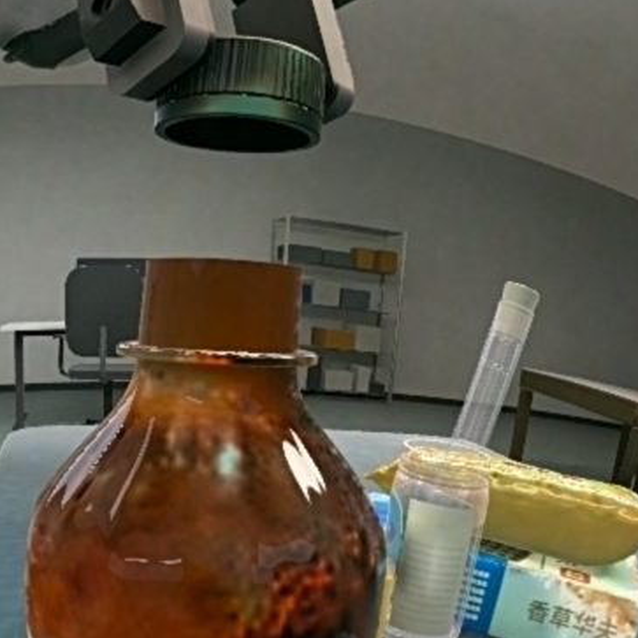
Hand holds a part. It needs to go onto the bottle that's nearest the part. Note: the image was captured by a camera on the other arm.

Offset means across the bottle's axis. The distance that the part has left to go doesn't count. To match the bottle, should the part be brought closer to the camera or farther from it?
Closer
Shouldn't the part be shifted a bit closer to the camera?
Yes
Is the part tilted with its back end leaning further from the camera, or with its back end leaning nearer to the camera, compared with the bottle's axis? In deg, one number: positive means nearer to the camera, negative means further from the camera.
-1
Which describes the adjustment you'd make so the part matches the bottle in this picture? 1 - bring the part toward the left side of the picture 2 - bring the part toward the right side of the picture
1
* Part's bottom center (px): (237, 135)
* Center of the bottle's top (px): (224, 263)
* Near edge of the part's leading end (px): (238, 114)
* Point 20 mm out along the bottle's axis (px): (230, 146)
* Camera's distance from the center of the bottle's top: 11.5 cm
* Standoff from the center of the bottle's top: 27 mm
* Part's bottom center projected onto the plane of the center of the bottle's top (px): (230, 268)
